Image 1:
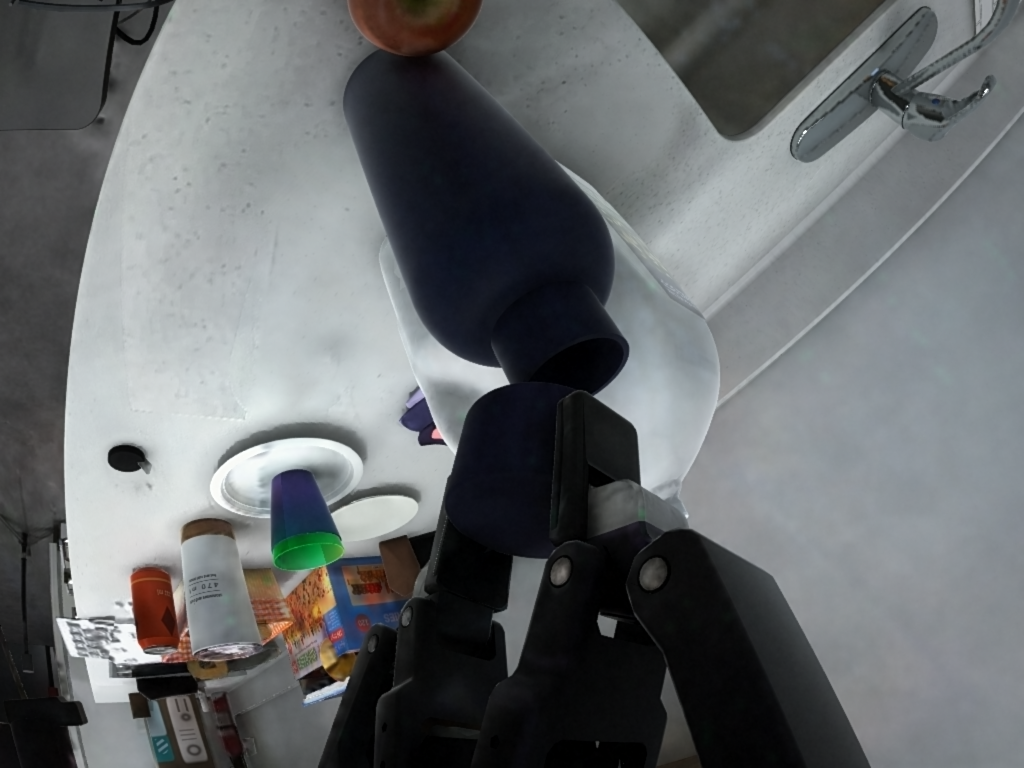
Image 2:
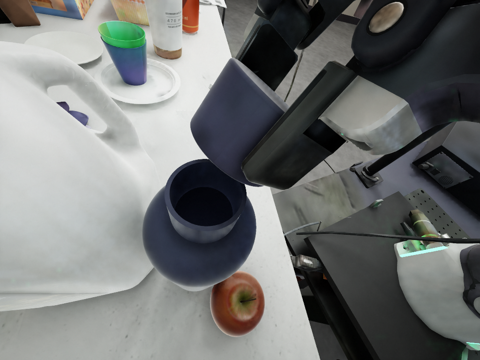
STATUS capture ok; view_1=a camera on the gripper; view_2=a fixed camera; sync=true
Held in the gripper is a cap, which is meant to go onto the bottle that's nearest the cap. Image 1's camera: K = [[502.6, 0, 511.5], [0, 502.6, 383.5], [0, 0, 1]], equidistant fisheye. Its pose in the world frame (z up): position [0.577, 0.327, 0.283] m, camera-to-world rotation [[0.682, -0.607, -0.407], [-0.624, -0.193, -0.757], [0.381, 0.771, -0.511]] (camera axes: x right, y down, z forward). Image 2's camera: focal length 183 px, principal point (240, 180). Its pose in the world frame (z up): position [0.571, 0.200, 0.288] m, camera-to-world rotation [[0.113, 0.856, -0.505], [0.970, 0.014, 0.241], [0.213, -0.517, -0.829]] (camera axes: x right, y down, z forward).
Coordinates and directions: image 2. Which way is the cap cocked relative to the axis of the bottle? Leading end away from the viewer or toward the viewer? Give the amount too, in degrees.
Toward, 22°
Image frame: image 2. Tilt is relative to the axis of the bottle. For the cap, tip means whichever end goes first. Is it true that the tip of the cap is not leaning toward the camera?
No
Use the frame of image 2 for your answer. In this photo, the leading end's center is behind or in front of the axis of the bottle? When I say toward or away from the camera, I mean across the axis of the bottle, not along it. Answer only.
Behind
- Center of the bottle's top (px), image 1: (575, 376)
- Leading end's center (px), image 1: (541, 435)
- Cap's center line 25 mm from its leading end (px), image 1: (531, 513)
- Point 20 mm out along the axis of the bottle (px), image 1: (607, 431)
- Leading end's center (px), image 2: (232, 150)
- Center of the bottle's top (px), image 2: (207, 191)
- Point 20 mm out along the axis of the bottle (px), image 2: (211, 165)
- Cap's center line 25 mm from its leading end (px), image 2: (272, 103)
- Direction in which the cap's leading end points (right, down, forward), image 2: [-0.62, 0.63, 0.47]
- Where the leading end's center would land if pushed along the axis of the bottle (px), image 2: (227, 167)
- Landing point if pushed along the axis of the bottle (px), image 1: (522, 397)
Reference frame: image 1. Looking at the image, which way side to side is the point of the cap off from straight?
Right
